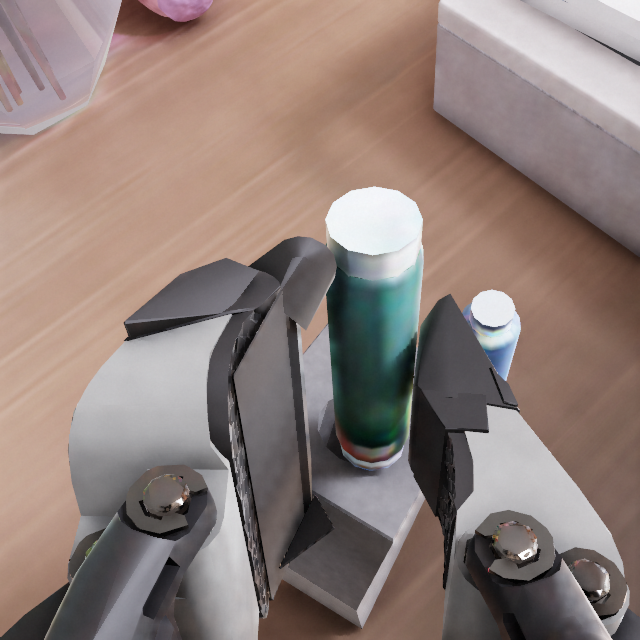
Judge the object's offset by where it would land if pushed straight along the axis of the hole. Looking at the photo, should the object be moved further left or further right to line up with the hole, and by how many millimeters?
Further left, 3.5 mm

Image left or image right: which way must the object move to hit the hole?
Image left

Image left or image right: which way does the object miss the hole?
Image right

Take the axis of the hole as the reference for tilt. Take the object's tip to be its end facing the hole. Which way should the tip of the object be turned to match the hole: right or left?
Left

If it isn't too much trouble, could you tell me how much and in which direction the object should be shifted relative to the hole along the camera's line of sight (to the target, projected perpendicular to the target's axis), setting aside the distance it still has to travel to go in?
4.4 mm away from the camera

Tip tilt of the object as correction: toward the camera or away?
As correction, the tip should be tilted 8.3° toward the camera.

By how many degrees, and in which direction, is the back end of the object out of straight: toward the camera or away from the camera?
8.3°, toward the camera
